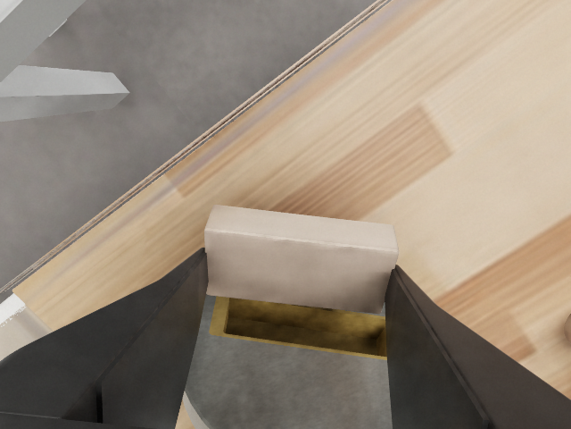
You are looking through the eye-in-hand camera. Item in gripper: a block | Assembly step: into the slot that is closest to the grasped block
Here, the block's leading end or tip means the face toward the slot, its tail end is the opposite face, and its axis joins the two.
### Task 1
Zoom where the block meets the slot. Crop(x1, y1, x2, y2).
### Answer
crop(130, 89, 470, 429)
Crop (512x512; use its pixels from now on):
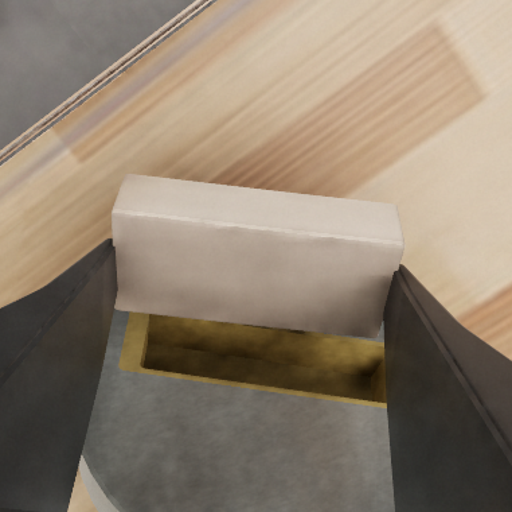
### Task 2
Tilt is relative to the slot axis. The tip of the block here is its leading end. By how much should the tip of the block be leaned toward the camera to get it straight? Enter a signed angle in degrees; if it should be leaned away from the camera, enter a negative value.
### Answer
-13°
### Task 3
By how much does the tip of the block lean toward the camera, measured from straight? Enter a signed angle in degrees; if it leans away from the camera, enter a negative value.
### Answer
13°
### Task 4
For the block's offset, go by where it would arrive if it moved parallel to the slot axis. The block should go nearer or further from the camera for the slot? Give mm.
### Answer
Nearer, 4.5 mm.
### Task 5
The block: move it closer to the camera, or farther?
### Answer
Closer
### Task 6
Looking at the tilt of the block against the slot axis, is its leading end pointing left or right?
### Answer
right
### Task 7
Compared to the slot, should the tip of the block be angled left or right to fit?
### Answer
Left.
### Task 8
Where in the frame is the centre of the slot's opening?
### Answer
[269, 357]
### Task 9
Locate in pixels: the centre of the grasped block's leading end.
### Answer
[247, 304]
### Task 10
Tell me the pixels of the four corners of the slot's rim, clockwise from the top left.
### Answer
[150, 311], [390, 347], [394, 405], [138, 367]
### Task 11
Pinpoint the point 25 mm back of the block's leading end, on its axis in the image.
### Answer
[258, 219]
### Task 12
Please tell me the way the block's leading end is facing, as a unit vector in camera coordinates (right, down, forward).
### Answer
[-0.08, 0.81, 0.58]
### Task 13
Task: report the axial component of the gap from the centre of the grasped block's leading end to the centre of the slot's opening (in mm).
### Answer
11.7 mm
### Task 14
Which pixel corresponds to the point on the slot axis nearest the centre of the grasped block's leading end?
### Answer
[278, 334]
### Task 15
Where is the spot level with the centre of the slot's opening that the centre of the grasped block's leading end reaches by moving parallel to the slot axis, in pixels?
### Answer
[239, 328]
